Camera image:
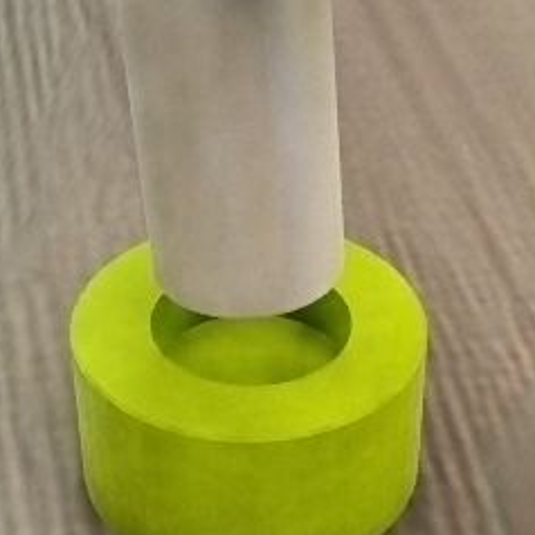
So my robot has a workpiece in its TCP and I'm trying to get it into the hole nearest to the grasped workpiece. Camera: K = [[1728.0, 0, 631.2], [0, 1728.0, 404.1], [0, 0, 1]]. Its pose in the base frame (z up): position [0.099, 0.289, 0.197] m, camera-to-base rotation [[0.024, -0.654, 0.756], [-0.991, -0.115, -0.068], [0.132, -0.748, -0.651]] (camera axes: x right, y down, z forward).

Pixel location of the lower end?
x=250, y=266
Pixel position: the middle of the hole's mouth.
x=252, y=321
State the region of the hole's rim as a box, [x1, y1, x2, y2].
[150, 262, 351, 385]
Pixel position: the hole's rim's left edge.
x=150, y=321
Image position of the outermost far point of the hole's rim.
x=251, y=261
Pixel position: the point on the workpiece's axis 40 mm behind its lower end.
x=228, y=31
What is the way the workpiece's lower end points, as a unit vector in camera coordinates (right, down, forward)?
[-0.06, 0.79, 0.62]
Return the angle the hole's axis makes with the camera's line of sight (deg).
51.1°
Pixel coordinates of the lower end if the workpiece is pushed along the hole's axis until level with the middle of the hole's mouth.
x=251, y=322
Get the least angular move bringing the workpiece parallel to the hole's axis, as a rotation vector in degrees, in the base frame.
[4, -3, 0]
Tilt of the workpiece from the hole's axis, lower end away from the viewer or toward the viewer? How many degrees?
toward, 3.5°
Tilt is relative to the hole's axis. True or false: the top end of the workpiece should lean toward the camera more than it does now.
True
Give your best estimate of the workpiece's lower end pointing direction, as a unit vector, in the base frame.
[-0.05, -0.08, -1.00]
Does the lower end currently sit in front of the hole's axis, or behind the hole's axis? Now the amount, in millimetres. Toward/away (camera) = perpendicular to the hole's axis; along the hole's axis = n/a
in front, 0.3 mm
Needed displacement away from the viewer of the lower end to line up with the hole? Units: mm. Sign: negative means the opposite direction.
0.3
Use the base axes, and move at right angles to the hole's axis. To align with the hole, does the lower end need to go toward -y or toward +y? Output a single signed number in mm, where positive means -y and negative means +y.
0.1
